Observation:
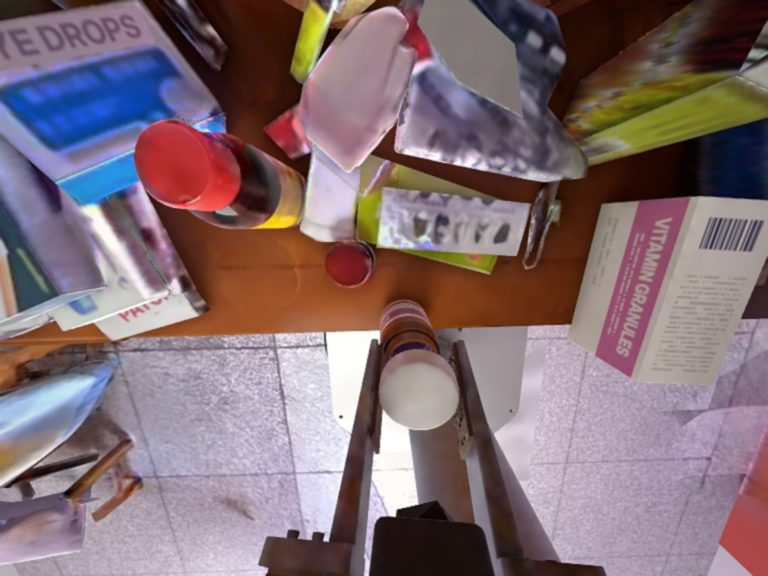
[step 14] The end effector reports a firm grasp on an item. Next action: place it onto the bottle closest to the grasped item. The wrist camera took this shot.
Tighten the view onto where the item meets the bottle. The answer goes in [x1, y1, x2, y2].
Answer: [350, 310, 470, 430]
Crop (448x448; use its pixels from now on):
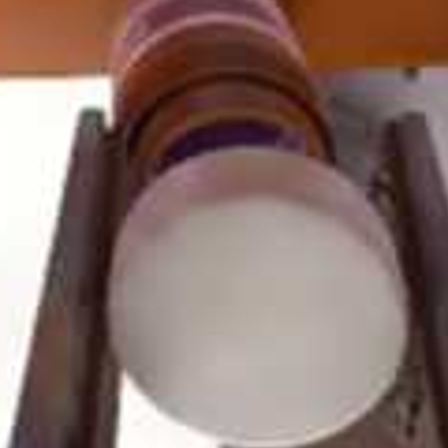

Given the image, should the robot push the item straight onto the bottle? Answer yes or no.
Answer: No. Swing the item's tail end 6° to the right, pivoting on its leading end. Then push it straight on.

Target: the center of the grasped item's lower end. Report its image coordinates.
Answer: (253, 273)

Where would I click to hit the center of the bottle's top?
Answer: (235, 203)

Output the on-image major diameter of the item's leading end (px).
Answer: 283 px

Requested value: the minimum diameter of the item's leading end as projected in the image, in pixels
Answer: 245 px

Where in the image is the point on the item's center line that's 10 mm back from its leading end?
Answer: (256, 322)

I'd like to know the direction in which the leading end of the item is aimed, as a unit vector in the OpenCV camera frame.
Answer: [0.09, -0.25, 0.96]

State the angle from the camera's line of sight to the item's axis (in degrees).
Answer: 34°

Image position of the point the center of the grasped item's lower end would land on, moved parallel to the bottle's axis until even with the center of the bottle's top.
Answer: (237, 202)

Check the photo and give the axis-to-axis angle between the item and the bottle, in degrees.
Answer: 6°
